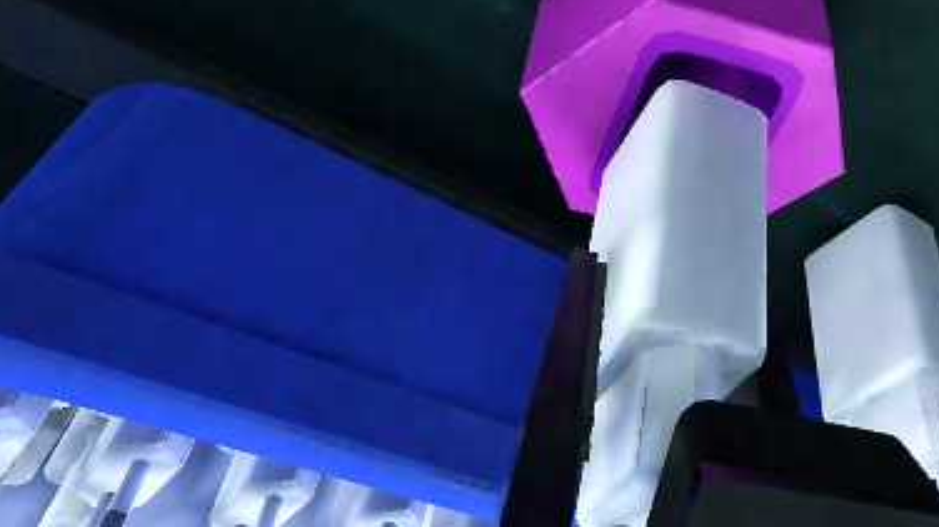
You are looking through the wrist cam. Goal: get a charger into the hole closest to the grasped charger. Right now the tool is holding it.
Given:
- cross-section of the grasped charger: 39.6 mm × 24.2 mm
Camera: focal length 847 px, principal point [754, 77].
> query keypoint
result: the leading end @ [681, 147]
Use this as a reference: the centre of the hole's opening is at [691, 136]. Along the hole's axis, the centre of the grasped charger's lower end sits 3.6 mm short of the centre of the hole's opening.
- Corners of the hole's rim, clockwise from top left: [660, 44], [792, 80], [717, 212], [599, 186]
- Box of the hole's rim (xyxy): [599, 44, 792, 212]
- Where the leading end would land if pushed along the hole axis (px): [682, 135]
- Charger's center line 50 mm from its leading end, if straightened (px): [678, 357]
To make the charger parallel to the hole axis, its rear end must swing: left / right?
Right
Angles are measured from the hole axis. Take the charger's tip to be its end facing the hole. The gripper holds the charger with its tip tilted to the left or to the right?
The tip is tilted to the right.
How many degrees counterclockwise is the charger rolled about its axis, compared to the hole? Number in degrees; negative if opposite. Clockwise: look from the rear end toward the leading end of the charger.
-6
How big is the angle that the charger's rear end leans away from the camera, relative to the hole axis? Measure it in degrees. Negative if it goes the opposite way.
3
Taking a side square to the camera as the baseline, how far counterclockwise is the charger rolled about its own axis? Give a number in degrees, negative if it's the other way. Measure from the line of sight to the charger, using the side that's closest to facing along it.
-21
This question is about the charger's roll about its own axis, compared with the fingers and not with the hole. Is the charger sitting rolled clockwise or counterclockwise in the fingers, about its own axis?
Clockwise
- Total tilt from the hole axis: 5°
